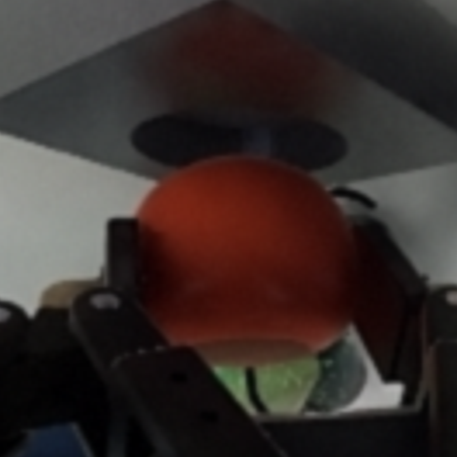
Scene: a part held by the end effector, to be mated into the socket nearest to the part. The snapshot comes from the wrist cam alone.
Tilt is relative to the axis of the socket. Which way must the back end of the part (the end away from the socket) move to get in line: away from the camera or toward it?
Away from the camera
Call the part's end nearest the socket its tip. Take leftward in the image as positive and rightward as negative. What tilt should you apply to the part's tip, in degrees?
-5°
